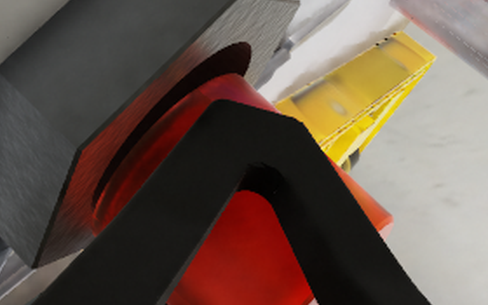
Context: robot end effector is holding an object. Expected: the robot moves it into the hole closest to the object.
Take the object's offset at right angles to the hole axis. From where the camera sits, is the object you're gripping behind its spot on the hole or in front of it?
Behind
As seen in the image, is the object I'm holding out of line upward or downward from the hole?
downward
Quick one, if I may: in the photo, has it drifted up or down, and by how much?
Down, 3.7 mm
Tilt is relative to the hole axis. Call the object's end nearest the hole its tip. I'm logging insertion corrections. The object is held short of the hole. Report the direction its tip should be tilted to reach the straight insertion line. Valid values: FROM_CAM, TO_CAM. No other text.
TO_CAM
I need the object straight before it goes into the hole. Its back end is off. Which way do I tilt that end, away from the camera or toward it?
Away from the camera.
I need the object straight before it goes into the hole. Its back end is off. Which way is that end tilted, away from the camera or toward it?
Toward the camera.
